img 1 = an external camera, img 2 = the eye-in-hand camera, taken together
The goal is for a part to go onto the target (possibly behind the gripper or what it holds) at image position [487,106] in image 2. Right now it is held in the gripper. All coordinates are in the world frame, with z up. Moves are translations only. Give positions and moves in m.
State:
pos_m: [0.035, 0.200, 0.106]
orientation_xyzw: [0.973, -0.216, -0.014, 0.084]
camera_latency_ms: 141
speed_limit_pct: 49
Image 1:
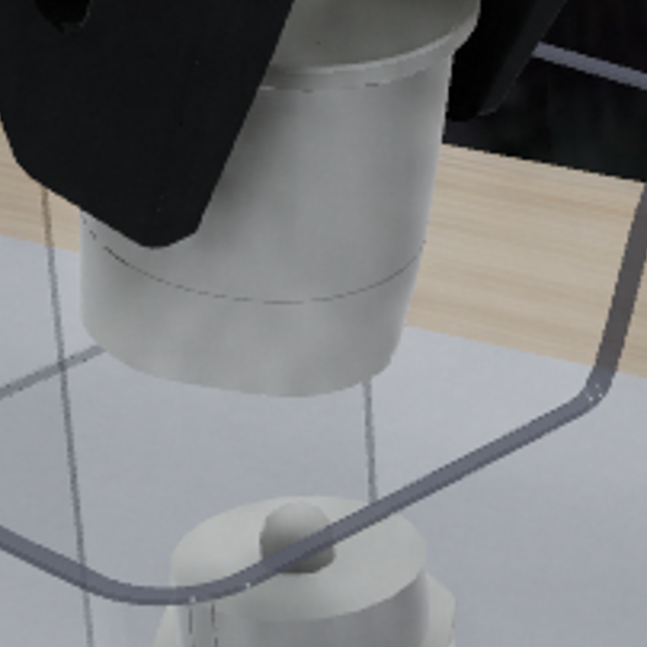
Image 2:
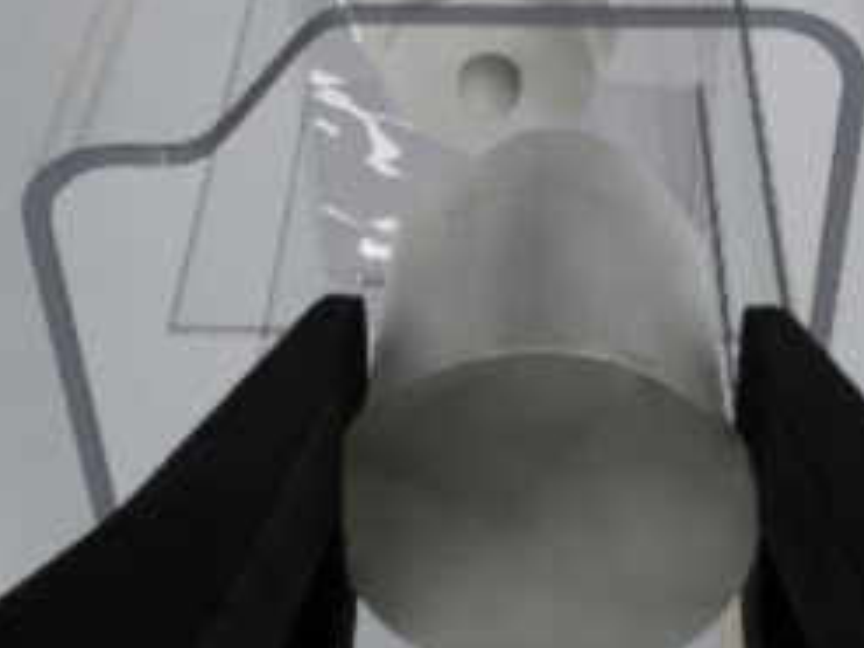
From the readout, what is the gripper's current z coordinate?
0.106 m
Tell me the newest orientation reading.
[0.973, -0.216, -0.014, 0.084]
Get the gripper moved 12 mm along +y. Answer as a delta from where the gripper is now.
[0.000, 0.012, 0.000]
